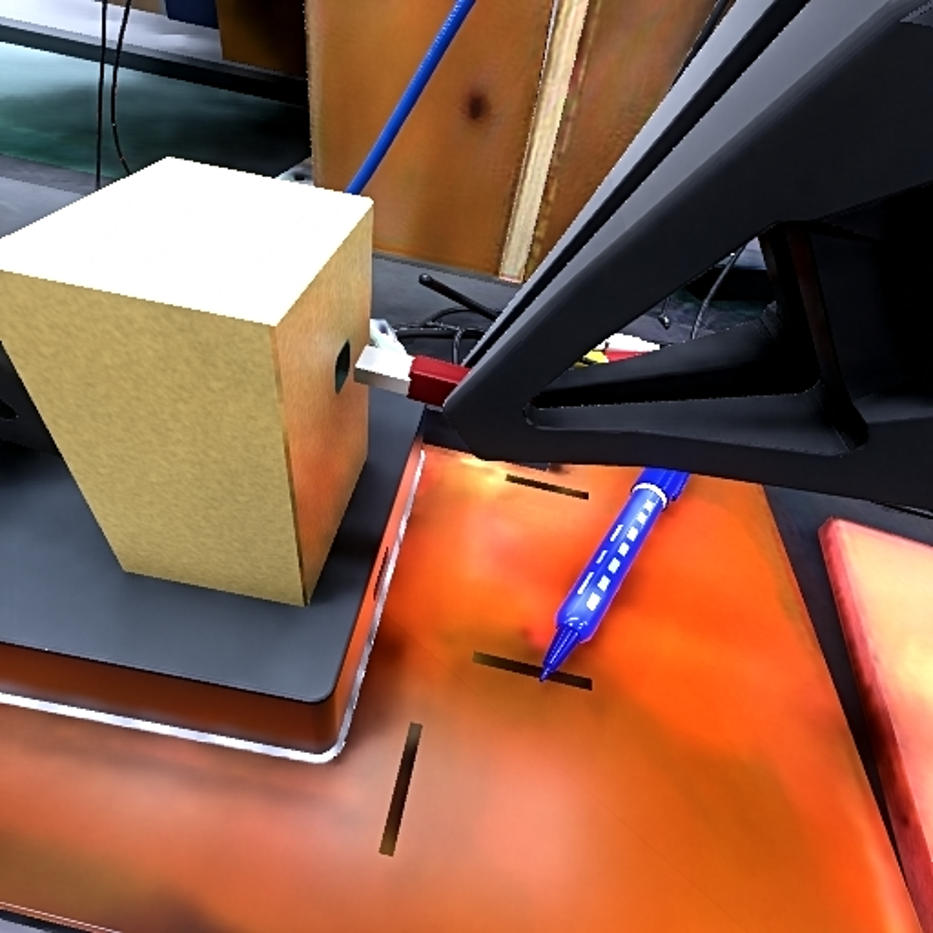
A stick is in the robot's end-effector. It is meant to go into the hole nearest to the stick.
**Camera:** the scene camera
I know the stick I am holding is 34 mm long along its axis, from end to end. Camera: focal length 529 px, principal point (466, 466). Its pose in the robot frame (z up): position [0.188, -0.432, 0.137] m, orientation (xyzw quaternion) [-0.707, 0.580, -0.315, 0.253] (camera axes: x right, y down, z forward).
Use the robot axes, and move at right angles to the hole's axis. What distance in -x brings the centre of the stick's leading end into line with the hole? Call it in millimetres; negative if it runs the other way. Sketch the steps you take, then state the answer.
Move down in the image ≈ 1.3 mm, along [-0.56, 0.00, -0.83]
Move away from the camera ≈ -2.0 mm, along [0.83, 0.00, -0.56]
x: 1.3 × -0.56 + -2.0 × 0.83 = -2.4 mm
Final answer: 2.4
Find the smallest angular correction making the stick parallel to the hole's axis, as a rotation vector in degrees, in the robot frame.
[-4, 0, 0]
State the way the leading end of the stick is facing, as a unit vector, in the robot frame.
[0.00, 1.00, 0.06]
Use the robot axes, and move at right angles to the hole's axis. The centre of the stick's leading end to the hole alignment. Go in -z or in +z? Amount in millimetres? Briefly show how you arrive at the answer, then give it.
Move down in the image ≈ 1.3 mm, along [-0.56, 0.00, -0.83]
Move away from the camera ≈ -2.0 mm, along [0.83, 0.00, -0.56]
z: 1.3 × -0.83 + -2.0 × -0.56 = 0.0 mm
Final answer: 0.0 mm
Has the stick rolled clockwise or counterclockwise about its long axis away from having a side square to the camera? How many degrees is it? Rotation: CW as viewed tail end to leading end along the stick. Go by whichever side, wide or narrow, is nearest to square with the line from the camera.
counterclockwise, 35°
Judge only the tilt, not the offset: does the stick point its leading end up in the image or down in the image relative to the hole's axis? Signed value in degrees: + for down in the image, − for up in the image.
-3
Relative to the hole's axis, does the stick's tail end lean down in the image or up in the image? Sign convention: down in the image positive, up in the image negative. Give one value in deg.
3
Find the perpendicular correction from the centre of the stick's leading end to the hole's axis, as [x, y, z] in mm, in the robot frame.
[-2.4, 0.0, 0.0]
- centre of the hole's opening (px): (342, 366)
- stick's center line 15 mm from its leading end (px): (436, 382)
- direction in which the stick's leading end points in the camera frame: [-0.97, -0.24, -0.05]
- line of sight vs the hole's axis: 76°
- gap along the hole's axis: 2.5 mm
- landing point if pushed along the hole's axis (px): (346, 360)
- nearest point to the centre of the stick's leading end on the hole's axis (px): (356, 369)
